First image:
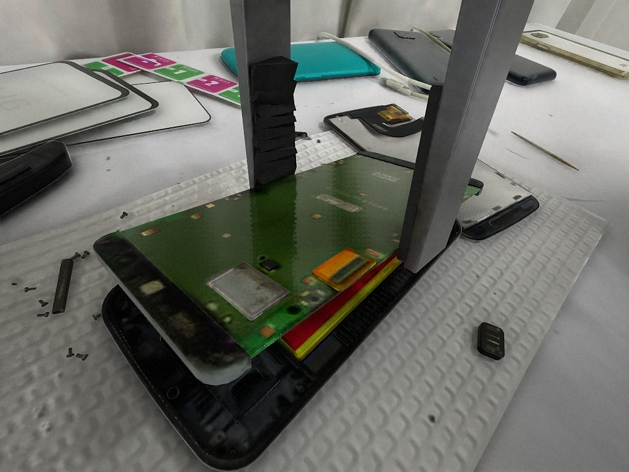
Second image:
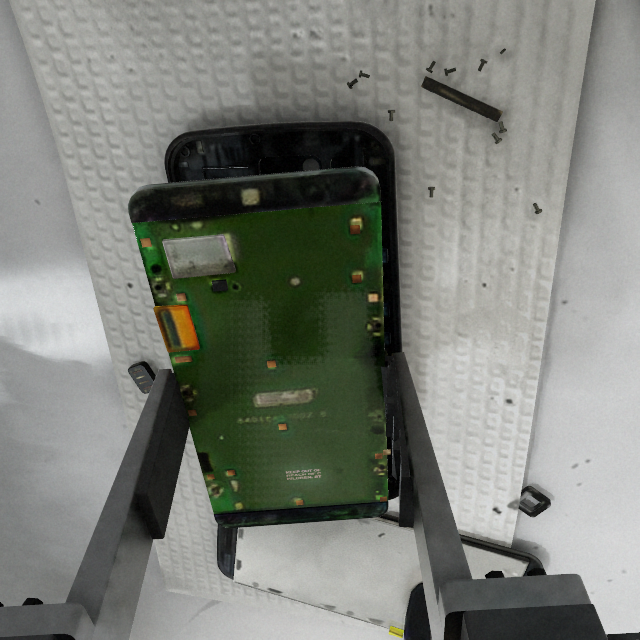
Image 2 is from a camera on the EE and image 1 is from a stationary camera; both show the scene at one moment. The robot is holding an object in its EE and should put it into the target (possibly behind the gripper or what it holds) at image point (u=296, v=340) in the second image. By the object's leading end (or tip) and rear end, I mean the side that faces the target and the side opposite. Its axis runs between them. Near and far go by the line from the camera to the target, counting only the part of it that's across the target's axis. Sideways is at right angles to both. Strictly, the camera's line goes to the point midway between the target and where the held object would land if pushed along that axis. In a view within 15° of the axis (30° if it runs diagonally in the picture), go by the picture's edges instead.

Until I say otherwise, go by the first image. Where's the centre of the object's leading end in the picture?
(328, 215)
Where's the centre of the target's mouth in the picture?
(316, 253)
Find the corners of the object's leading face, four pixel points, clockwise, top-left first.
(91, 252), (365, 157), (485, 190), (212, 398)
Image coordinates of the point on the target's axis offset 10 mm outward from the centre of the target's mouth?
(320, 236)
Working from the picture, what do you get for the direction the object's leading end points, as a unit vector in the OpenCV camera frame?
[-0.03, 0.86, 0.51]
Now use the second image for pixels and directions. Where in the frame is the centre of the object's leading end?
(282, 378)
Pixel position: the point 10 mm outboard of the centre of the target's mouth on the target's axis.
(288, 356)
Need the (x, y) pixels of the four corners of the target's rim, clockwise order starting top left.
(160, 135), (388, 122), (404, 503), (235, 486)
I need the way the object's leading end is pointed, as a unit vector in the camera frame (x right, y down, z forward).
[-0.03, -0.57, 0.82]
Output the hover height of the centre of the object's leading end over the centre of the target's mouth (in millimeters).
18.7 mm
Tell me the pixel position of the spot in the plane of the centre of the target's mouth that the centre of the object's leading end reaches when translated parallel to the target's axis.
(298, 347)
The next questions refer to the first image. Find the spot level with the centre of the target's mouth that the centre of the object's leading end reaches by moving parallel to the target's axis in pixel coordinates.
(320, 249)
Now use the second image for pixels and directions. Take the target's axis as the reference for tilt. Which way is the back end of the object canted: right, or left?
It's canted right.
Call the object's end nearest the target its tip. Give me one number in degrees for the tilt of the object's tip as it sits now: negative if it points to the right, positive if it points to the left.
+16°
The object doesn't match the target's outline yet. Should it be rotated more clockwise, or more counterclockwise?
It should be rotated more counterclockwise.
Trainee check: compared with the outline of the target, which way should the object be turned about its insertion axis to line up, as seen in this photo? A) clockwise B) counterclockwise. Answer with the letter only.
B
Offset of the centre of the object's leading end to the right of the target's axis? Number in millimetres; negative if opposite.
1.6
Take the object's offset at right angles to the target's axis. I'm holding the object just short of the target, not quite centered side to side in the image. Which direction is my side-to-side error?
Rightward.
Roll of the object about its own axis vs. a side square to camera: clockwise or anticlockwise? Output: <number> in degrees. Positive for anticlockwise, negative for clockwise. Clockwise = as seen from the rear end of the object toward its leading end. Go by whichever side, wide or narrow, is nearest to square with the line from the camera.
8
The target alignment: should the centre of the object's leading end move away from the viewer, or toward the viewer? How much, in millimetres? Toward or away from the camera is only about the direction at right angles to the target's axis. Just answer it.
Toward, 2.4 mm
